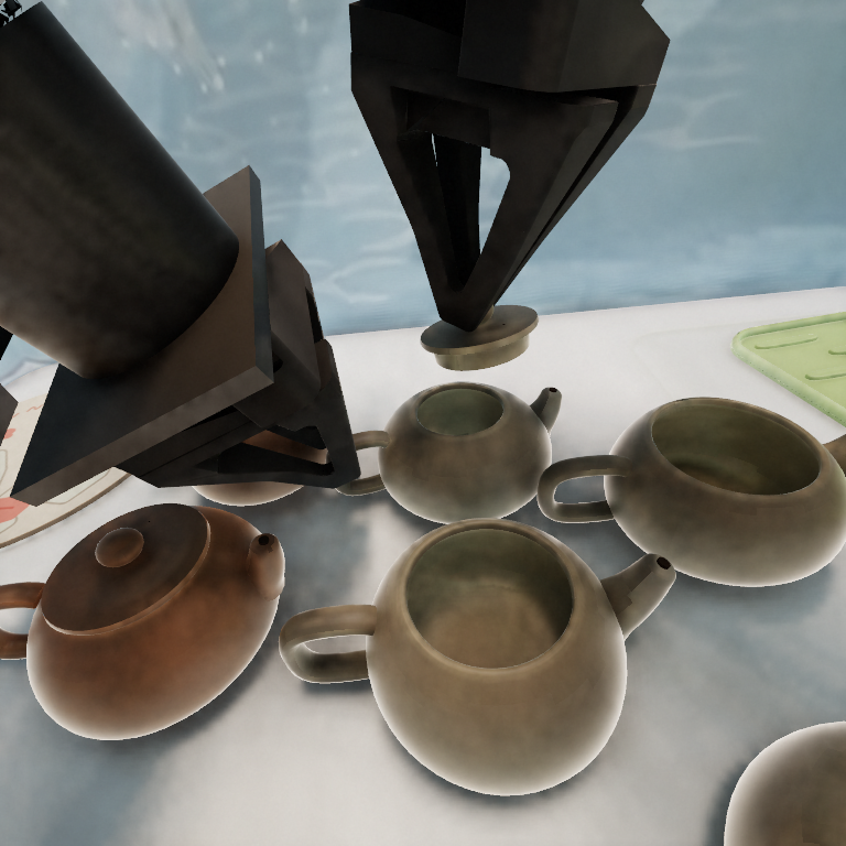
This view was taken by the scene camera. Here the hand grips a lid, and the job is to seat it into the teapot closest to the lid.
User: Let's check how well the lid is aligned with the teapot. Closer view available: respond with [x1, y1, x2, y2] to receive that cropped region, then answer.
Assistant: [380, 280, 630, 530]
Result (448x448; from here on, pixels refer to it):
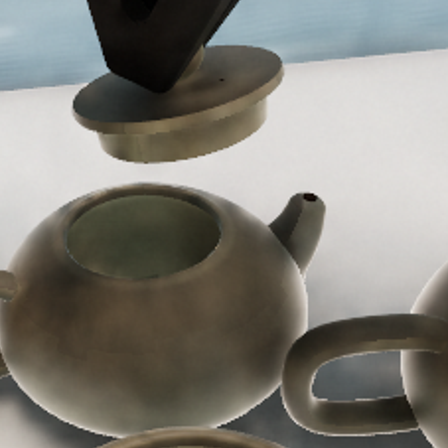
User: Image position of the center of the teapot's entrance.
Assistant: [141, 229]
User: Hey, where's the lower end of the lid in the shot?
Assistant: [182, 127]
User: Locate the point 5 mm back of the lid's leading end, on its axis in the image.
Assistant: [178, 105]
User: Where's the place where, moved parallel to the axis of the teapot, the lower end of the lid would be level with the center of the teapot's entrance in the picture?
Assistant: [188, 254]
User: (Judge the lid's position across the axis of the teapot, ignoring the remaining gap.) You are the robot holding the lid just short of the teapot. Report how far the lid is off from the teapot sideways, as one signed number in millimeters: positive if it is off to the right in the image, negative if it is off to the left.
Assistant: +11.0 mm
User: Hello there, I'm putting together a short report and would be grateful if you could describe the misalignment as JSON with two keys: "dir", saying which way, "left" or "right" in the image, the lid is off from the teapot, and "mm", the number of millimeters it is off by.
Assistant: {"dir": "right", "mm": 11.0}
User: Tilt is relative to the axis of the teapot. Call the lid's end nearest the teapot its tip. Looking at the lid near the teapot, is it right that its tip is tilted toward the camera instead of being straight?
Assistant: Yes
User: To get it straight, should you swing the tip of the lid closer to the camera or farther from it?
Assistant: farther
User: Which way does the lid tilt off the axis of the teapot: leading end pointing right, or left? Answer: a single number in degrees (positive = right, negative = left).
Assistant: 7
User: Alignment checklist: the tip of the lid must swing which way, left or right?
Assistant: left
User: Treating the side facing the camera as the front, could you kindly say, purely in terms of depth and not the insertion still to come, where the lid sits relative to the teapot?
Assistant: In front of it
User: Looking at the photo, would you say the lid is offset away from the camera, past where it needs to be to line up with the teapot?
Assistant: No
